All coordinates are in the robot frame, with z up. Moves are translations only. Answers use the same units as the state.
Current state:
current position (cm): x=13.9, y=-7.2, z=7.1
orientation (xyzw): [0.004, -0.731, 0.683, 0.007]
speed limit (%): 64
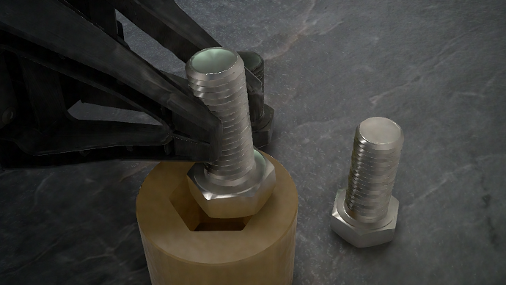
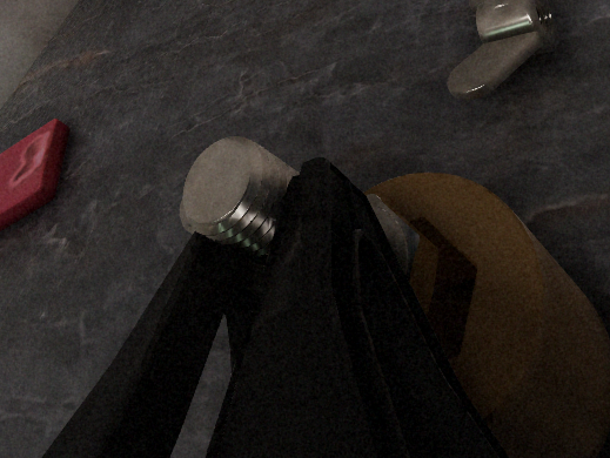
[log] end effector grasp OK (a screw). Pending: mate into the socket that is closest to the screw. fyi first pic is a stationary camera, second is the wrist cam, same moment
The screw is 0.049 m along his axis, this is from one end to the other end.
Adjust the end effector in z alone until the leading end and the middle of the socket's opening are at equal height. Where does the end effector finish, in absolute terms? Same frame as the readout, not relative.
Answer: x=13.9, y=-7.2, z=7.0
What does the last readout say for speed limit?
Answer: 64%
